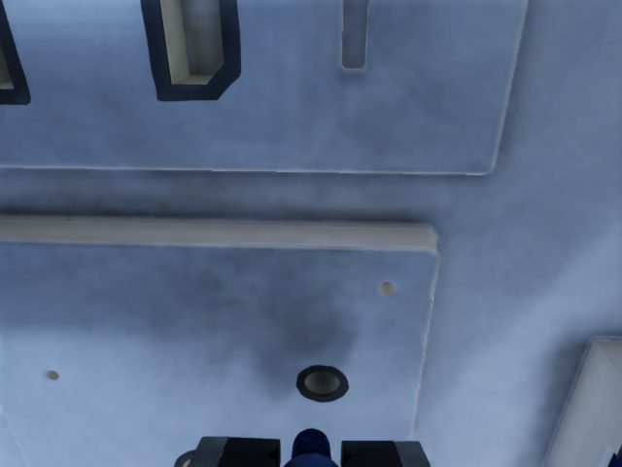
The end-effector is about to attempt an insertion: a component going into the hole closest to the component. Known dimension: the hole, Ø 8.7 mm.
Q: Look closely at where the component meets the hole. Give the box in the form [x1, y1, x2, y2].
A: [220, 297, 390, 467]
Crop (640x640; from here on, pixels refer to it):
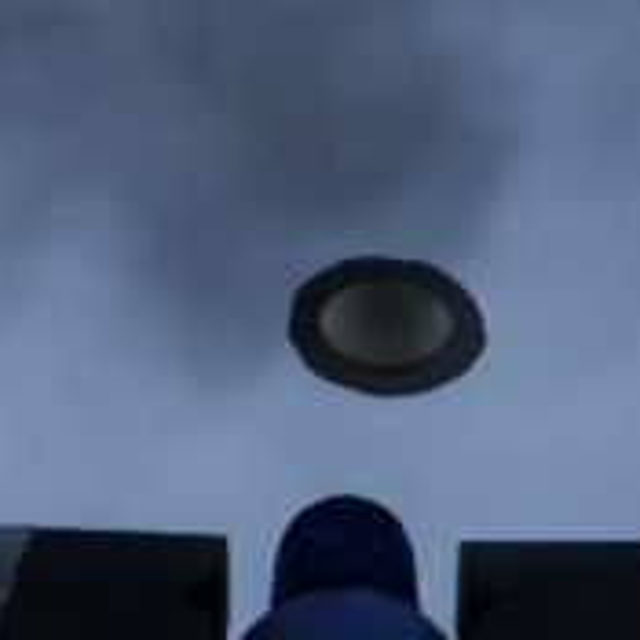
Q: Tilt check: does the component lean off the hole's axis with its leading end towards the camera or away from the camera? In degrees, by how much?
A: away, 33°
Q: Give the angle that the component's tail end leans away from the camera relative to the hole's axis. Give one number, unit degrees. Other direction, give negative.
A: -33
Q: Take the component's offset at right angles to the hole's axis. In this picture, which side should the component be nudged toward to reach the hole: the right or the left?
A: It should be nudged toward the right.
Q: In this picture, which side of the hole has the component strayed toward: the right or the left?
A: It has strayed toward the left.
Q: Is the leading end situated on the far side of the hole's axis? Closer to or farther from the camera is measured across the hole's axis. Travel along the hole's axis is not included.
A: yes
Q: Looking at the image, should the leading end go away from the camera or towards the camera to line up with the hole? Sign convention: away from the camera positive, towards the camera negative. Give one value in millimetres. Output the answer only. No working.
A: -4
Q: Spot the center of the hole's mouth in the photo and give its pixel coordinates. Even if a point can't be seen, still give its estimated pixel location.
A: (385, 329)
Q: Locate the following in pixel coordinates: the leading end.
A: (345, 563)
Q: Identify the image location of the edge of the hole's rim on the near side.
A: (388, 279)
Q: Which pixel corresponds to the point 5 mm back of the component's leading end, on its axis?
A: (343, 597)
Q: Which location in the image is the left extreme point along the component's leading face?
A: (275, 559)
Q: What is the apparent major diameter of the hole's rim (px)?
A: 134 px
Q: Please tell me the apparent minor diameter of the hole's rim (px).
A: 97 px
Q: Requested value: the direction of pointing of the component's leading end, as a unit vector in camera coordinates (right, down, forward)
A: [0.03, 0.09, 1.00]
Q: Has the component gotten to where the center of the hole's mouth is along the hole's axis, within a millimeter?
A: no
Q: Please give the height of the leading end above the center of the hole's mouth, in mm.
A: 14 mm
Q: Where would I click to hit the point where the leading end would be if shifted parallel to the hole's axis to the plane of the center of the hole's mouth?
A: (354, 374)
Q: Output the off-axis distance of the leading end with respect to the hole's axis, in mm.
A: 5 mm
